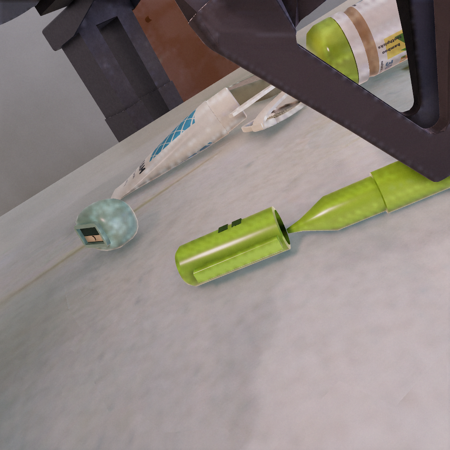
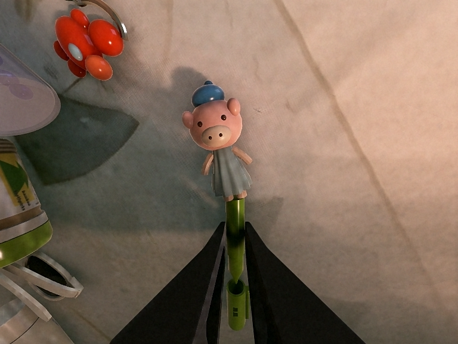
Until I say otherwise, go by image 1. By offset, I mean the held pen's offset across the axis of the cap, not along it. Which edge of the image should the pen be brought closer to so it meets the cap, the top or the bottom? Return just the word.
top

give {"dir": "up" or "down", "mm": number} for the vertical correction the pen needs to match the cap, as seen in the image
{"dir": "up", "mm": 1.9}
